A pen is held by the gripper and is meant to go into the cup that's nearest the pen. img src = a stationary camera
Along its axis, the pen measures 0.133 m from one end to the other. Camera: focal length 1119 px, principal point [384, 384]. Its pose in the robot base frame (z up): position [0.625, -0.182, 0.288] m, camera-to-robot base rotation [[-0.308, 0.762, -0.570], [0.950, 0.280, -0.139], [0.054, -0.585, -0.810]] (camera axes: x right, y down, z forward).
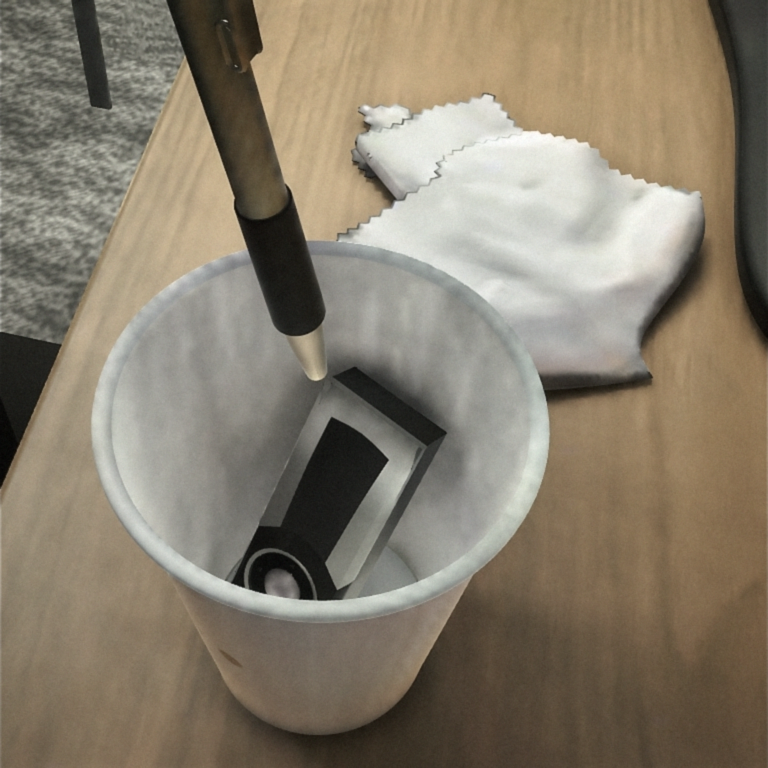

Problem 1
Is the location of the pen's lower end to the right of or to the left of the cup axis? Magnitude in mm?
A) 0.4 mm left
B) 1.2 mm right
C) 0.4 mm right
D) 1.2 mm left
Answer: D
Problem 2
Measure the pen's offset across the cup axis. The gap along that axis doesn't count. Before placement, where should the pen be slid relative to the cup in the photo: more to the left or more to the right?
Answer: It should be slid more to the right.
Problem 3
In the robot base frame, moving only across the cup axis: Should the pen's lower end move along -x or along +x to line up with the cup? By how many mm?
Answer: 0.9 mm -x
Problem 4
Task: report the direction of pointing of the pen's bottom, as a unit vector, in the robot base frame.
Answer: [-0.12, 0.14, -0.98]
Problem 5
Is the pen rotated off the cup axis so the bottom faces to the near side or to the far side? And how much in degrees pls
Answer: 3.8° to the far side
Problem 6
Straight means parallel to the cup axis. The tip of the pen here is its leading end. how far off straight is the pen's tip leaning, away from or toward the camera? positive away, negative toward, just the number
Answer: +3.8°
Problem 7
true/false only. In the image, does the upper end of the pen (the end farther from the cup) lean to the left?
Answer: true
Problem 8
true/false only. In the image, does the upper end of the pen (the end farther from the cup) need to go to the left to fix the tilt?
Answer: false
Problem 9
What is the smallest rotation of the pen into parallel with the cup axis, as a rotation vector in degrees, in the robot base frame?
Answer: [-8, -7, 0]
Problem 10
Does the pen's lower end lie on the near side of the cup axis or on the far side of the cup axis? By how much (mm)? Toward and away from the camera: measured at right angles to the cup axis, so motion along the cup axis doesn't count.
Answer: 0.6 mm to the near side
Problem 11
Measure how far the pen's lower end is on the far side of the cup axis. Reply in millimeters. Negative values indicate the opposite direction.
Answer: -0.6
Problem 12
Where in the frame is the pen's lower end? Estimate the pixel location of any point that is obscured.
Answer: [316, 371]
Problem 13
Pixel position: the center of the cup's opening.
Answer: [322, 404]
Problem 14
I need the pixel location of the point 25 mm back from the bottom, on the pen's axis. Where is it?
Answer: [291, 292]
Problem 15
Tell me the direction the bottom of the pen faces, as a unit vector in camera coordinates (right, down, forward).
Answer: [0.12, 0.52, 0.84]
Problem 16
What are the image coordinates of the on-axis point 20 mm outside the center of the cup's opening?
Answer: [323, 341]
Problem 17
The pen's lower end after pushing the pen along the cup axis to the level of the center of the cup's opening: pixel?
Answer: [316, 406]
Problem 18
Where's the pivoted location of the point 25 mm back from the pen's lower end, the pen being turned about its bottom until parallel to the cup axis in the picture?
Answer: [317, 283]
